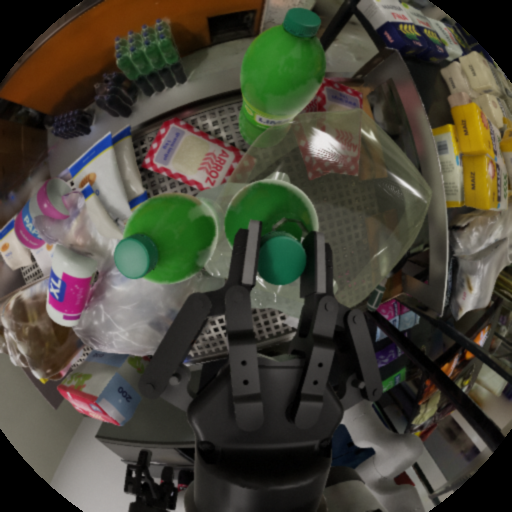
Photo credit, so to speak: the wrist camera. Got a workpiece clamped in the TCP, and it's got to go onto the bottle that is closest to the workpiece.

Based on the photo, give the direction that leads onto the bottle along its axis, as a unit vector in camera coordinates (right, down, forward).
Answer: [-0.09, -0.23, 0.97]

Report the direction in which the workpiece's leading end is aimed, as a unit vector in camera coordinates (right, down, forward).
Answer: [-0.07, -0.26, 0.96]

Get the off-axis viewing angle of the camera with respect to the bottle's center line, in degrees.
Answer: 16.9°

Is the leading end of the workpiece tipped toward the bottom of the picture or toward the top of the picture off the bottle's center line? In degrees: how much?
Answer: Up, 1.8°

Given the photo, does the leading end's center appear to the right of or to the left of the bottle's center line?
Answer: Left

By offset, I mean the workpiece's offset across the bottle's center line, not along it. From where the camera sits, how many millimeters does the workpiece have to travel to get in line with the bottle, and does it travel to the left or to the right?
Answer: 10.6 mm, to the right

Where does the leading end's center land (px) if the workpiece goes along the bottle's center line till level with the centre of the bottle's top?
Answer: [275, 252]

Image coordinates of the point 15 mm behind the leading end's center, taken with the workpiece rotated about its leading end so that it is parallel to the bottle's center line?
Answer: [281, 260]

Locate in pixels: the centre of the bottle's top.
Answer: [291, 238]

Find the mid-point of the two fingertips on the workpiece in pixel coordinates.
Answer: [283, 241]

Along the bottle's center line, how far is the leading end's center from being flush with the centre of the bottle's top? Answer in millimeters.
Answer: 4.9 mm

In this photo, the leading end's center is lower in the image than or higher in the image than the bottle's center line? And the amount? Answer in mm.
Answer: Lower, 10.0 mm

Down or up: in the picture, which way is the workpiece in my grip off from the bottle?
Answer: down

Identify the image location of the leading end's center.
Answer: [277, 254]
